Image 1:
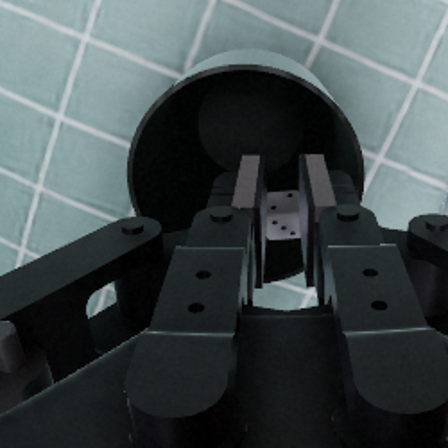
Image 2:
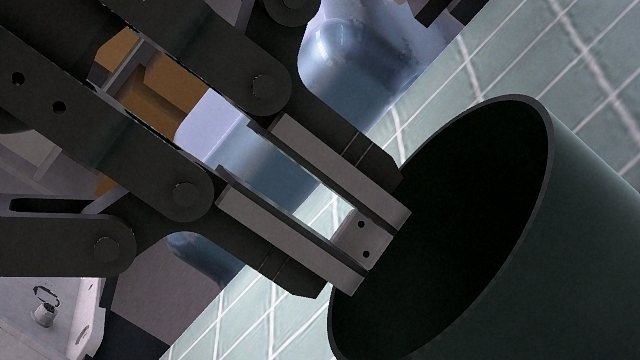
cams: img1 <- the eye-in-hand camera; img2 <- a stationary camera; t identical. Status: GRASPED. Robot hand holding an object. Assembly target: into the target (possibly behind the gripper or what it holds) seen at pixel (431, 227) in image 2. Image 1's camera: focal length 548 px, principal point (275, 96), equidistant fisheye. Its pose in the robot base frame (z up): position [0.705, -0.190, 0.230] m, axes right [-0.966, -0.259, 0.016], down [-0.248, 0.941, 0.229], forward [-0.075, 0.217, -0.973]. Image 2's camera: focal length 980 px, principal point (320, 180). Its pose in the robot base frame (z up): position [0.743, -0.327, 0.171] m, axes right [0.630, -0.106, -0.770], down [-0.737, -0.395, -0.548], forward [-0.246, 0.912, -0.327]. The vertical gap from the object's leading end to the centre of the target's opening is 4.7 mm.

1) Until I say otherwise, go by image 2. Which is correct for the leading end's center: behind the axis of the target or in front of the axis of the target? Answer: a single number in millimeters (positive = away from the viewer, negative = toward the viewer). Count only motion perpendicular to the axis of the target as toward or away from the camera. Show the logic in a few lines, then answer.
Image 2: leading end at (380, 252), target at (431, 227)
Image 1: leading end at (283, 202), target at (245, 183)
Let g be the gap along the axis, d the offset away from image 2's camera, and s the offset downward in image 2
s ≈ 11.9 mm
In image 2 it looks 6.2 mm out along the axis: 0.9 g + 0.44 d - 0.01 s = 6.2
In image 1 it looks 5.0 mm out along the axis: 0.38 g + 0.92 d - 0.1 s = 5.0
Solving: g = 4.7 mm, d = 4.8 mm
So: 4.8

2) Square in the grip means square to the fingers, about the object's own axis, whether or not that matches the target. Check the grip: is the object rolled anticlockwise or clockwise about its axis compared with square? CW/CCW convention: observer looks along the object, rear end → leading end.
anticlockwise

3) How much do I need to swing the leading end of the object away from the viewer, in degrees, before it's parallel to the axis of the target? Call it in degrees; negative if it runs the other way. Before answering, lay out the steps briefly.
Leading end at (380, 252)
10 mm back along its center line: (346, 228)
If it were straight, that would be at (348, 230)
The difference has a component of 4.7 px away from the viewer
At about 1.6 px/mm, that's 4.7 / 1.6 = 2.9 mm
Its rear end leans asin(2.9 / 10) = 17° that way, so its leading end points toward the viewer
So: 17

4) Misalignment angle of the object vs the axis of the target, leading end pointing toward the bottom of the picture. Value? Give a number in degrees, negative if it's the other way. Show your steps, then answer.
Leading end at (380, 252)
10 mm back along its center line: (346, 228)
If it were straight, that would be at (348, 230)
The difference has a component of 0.3 px toward the top of the picture
At about 4.24 px/mm, that's 0.3 / 4.24 = 0.1 mm
Its rear end leans asin(0.1 / 10) = 1° that way, so its leading end points toward the bottom of the picture
So: 1
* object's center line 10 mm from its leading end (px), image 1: (283, 225)
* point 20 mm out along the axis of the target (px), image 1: (242, 209)
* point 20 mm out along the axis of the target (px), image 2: (366, 180)
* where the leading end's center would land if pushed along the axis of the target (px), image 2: (394, 263)
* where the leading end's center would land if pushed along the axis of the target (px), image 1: (282, 196)
